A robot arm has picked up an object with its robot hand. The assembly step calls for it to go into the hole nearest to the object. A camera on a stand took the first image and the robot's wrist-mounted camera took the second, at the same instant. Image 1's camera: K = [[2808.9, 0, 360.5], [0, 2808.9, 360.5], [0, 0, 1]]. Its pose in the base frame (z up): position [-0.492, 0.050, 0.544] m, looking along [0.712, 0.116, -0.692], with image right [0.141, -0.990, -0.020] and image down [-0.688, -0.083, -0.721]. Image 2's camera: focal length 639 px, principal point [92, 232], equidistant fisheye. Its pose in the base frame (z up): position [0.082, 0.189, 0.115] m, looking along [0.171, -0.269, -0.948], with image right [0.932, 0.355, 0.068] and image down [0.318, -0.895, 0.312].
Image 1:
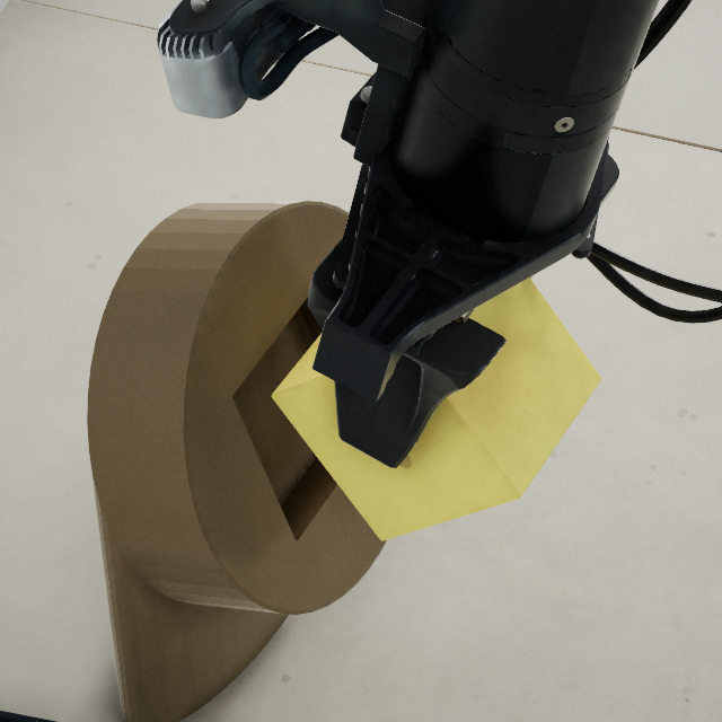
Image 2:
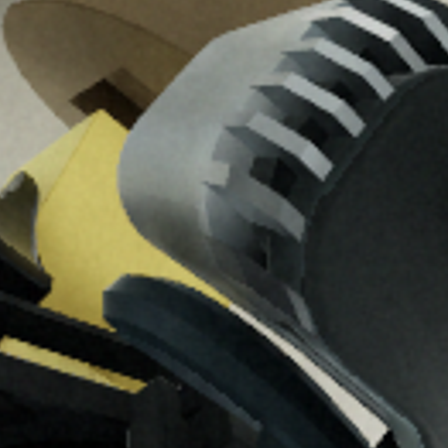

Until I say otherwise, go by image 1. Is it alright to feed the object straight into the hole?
No. Swing the object's rear end 17° down in the image and 13° farther from the camera, pivoting on its leading end. Turn it 3° counterclockwise, as seen from its rear end. Then guide it straight in.

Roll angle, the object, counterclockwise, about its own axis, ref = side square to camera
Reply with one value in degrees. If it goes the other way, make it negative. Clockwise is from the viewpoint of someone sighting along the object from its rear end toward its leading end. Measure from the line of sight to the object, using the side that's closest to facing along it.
23
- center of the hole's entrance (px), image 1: [310, 408]
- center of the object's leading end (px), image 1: [370, 411]
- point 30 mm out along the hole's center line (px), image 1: [389, 412]
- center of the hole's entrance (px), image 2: [165, 147]
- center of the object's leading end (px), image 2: [125, 203]
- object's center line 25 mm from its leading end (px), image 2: [92, 269]
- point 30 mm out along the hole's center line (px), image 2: [111, 222]
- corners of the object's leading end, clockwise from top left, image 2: [10, 173], [100, 106], [256, 238], [142, 273]
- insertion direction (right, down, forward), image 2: [0.58, -0.81, 0.13]
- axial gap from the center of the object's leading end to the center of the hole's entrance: 22.6 mm
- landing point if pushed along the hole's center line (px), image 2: [165, 147]
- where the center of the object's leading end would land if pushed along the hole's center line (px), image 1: [311, 408]

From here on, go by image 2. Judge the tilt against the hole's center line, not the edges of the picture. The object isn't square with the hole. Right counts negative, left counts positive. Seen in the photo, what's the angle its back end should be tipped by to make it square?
8°

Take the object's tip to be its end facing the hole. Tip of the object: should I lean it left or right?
Right.
